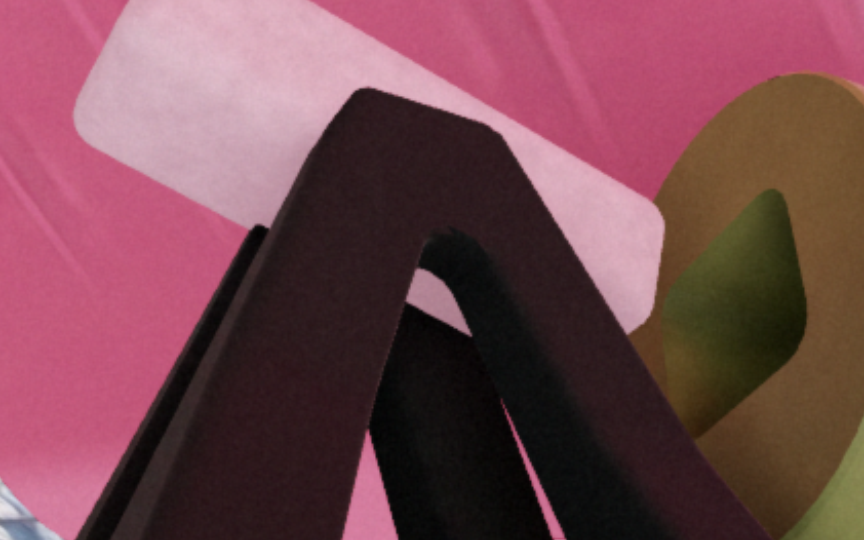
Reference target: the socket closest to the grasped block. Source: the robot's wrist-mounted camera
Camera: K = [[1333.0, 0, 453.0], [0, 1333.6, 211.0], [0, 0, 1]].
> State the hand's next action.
Swing the grasped block's rear end 12° toward the bottom of the picture and 3° to the near side, pivoting on its leading end. Roll it 4° counterclockwise, as seen from its rear end. Shift the grasped block 1.9 mm toward the top of the picture. Then push it straight in.
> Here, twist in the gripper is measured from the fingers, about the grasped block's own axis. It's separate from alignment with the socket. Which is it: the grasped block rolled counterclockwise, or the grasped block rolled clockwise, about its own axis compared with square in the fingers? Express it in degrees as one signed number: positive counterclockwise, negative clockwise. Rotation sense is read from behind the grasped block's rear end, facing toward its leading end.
-2
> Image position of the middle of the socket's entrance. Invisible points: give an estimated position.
[727, 316]
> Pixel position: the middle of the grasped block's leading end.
[616, 305]
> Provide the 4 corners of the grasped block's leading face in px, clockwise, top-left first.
[578, 290], [678, 209], [661, 323], [556, 399]
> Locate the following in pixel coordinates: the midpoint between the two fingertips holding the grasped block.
[383, 155]
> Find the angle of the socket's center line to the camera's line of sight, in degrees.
59°
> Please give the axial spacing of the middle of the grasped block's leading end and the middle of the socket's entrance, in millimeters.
12.1 mm
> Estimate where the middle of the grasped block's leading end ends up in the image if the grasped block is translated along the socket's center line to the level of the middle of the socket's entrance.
[729, 338]
